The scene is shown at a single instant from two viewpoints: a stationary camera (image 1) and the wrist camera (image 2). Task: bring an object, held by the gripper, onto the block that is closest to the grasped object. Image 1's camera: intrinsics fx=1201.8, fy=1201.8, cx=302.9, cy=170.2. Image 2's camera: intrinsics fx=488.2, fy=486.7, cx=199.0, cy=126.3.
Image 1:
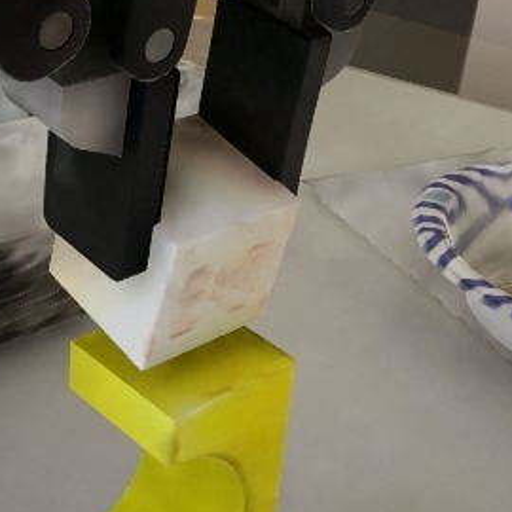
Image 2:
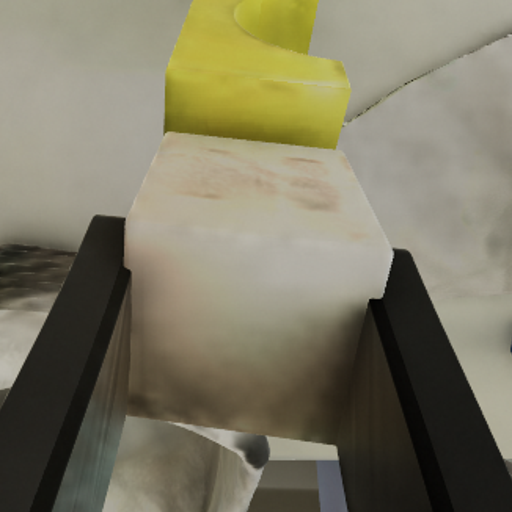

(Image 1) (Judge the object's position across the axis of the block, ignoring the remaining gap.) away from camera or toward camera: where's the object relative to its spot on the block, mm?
away from camera, 5.5 mm
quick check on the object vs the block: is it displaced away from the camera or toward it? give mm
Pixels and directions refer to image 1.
away from the camera, 5.5 mm
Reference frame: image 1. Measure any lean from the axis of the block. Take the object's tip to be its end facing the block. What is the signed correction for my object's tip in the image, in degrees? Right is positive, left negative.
9°
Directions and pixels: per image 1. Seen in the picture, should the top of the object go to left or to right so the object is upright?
left
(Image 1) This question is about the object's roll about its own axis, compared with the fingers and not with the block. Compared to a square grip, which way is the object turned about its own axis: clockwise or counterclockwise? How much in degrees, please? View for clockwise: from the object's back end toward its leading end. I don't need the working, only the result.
clockwise, 1 degree
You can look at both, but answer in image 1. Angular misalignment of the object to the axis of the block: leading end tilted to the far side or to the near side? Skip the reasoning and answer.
far side
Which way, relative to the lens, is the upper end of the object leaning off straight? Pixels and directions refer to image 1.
Toward the lens
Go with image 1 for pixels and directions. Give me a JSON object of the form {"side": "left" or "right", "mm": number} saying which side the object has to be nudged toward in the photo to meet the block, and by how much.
{"side": "right", "mm": 5.8}
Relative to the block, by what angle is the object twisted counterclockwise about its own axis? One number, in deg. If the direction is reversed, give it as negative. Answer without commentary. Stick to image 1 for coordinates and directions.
0
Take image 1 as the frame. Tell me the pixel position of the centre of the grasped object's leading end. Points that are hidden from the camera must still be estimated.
(155, 295)
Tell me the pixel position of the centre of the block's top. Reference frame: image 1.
(183, 349)
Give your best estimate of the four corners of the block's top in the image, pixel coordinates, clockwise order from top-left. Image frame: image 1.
(68, 339), (192, 289), (298, 360), (173, 421)
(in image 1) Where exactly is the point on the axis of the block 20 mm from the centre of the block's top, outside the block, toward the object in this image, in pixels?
(191, 254)
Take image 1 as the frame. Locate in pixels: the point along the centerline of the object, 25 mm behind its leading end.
(185, 189)
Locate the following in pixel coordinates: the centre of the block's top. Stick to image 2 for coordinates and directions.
(246, 152)
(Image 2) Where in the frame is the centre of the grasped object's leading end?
(243, 217)
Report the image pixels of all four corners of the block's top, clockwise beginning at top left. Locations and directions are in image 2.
(164, 66), (353, 86), (316, 225), (160, 206)
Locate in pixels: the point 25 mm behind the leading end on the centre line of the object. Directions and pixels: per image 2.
(242, 322)
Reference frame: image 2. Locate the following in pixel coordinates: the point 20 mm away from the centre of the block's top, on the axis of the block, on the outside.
(242, 236)
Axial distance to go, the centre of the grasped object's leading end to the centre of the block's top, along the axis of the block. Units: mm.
7.7 mm
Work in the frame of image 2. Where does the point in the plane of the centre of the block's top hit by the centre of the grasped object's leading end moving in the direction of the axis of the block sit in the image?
(245, 188)
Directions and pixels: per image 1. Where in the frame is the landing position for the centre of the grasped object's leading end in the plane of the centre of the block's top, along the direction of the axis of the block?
(153, 331)
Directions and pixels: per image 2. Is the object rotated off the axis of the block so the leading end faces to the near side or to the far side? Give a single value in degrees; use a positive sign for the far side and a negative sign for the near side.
+13
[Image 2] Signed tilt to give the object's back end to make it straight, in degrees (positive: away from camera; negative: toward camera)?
+13°
